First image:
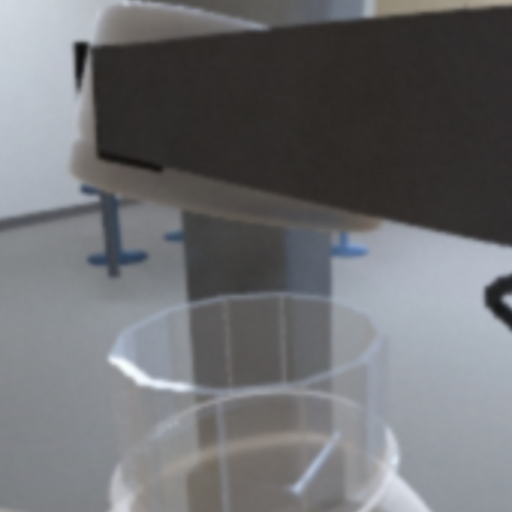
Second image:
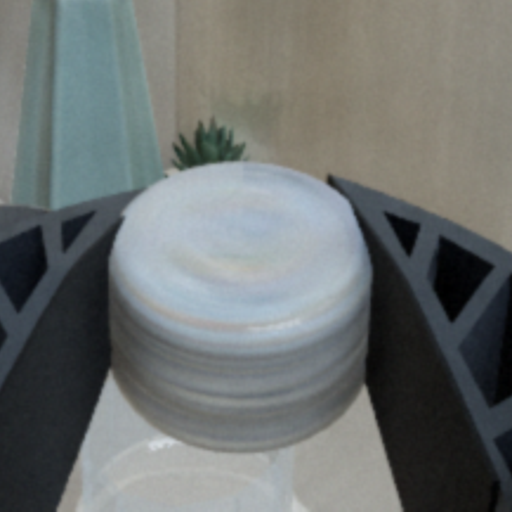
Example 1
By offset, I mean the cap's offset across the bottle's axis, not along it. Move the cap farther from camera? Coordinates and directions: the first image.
No
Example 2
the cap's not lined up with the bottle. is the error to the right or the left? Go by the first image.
to the left
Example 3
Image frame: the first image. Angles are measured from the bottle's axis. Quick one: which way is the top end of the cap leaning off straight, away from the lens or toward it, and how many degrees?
Away from the lens, 3°
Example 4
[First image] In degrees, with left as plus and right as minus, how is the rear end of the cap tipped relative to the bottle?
-11°
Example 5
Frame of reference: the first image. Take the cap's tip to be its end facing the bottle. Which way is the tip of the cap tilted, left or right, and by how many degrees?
Left, 11 degrees
